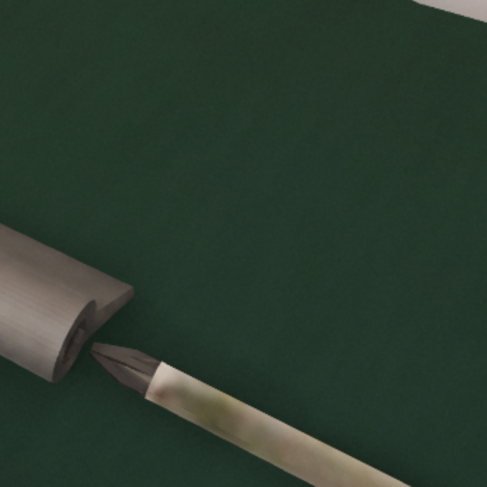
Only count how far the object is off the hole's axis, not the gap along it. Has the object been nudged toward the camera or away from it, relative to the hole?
Toward it
